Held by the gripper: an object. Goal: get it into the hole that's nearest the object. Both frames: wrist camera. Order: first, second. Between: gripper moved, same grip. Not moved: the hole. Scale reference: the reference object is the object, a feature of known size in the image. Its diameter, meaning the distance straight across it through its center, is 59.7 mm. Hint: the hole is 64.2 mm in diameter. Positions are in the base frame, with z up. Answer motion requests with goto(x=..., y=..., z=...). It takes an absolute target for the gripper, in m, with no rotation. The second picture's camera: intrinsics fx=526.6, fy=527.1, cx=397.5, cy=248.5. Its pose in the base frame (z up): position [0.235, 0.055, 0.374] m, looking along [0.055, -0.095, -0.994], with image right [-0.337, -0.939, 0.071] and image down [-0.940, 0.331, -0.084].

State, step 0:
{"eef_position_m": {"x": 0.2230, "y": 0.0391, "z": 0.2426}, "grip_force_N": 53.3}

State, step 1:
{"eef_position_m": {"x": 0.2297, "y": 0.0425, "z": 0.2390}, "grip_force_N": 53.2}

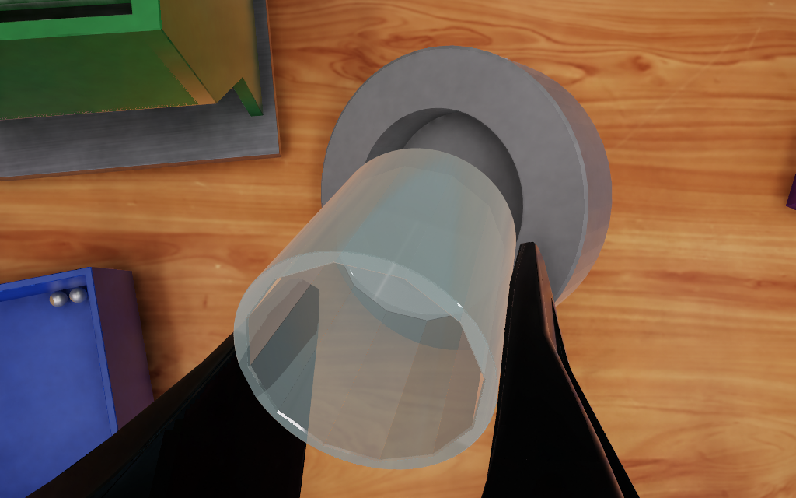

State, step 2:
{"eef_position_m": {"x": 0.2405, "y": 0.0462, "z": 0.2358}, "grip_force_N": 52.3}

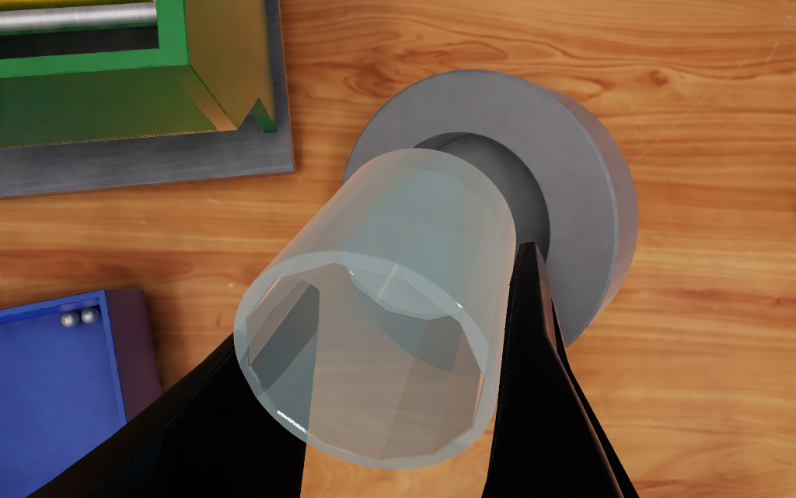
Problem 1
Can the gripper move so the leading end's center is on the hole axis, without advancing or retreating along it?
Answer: goto(x=0.2397, y=0.0418, z=0.2395)

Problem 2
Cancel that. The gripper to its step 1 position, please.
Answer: goto(x=0.2297, y=0.0425, z=0.2390)
